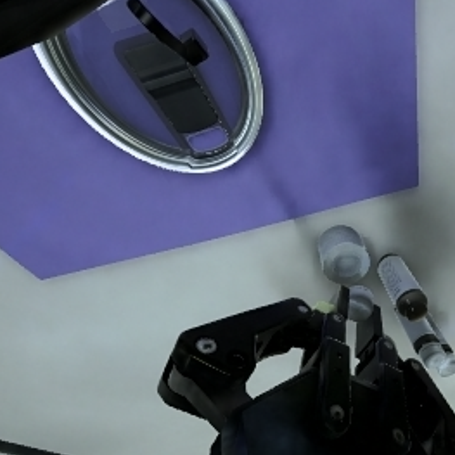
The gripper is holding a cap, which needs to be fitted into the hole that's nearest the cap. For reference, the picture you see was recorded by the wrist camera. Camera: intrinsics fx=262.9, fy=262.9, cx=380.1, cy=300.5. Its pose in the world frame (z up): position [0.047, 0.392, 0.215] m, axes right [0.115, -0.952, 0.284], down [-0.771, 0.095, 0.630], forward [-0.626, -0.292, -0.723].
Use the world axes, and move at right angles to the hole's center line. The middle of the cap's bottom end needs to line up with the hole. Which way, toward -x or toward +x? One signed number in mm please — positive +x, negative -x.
+10.0
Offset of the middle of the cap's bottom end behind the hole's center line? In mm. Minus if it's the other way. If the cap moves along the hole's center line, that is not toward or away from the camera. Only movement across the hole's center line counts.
+10.3
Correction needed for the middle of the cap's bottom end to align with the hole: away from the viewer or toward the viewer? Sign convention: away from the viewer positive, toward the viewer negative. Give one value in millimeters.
-10.3
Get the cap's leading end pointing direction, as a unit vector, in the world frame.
[-0.13, -0.26, -0.96]
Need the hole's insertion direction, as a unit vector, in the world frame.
[0.00, 0.00, -1.00]
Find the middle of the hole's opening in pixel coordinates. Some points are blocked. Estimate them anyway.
(347, 265)
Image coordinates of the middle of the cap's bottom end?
(358, 298)
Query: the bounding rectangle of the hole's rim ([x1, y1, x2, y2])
[332, 251, 361, 277]
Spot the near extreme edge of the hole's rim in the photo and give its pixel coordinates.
(342, 252)
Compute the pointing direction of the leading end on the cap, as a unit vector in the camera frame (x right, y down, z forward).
[-0.04, -0.53, 0.85]
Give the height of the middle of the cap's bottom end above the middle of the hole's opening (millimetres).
28.4 mm
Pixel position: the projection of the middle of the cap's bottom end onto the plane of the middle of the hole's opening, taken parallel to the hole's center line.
(350, 275)
